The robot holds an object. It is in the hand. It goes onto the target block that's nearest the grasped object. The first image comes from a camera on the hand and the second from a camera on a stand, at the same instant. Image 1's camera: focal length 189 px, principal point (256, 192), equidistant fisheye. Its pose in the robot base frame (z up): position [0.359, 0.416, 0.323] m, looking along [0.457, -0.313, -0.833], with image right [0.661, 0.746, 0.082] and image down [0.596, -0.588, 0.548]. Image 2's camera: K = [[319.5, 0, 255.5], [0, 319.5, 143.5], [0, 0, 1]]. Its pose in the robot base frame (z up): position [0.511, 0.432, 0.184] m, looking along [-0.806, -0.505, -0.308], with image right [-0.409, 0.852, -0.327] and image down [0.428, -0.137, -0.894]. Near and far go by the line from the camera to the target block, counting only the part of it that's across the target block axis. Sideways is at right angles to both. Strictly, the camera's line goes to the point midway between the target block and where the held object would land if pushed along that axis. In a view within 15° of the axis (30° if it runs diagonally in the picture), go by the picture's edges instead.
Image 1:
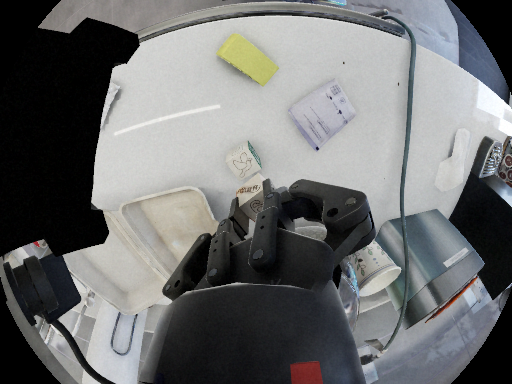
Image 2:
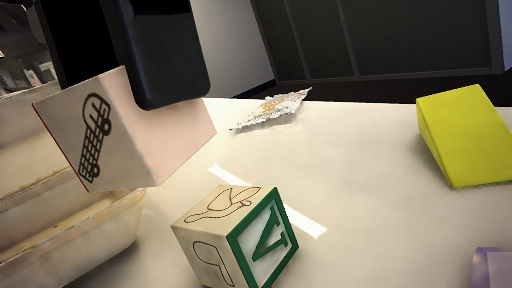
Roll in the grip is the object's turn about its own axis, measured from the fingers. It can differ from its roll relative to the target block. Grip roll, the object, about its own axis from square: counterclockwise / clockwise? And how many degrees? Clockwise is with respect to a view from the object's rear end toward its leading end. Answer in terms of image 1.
8° counterclockwise

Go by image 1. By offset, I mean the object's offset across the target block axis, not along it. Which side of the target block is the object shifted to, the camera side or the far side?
The far side, 15.6 mm.

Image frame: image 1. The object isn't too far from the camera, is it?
Yes, it is.

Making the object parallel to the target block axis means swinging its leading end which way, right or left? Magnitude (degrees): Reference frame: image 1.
2° right

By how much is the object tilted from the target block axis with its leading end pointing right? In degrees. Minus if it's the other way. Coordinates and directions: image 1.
-2

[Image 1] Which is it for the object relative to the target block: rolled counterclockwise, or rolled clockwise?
counterclockwise

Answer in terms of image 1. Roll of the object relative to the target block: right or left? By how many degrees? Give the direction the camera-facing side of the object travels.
10° left

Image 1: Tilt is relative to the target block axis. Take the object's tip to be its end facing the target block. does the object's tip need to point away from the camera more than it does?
yes

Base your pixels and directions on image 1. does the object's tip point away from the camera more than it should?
no
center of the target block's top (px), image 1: (243, 165)
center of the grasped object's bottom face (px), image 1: (256, 189)
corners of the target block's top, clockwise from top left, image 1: (224, 162), (249, 147), (262, 168), (239, 181)
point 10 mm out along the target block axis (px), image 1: (244, 169)
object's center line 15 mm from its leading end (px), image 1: (257, 198)
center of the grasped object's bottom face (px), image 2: (155, 162)
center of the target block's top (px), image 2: (222, 205)
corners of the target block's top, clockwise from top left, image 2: (168, 225), (220, 183), (277, 185), (226, 237)
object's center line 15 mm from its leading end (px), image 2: (131, 118)
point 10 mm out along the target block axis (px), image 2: (213, 183)
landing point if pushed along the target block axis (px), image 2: (192, 238)
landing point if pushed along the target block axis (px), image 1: (253, 176)

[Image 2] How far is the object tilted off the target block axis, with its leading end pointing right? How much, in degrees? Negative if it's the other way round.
+3
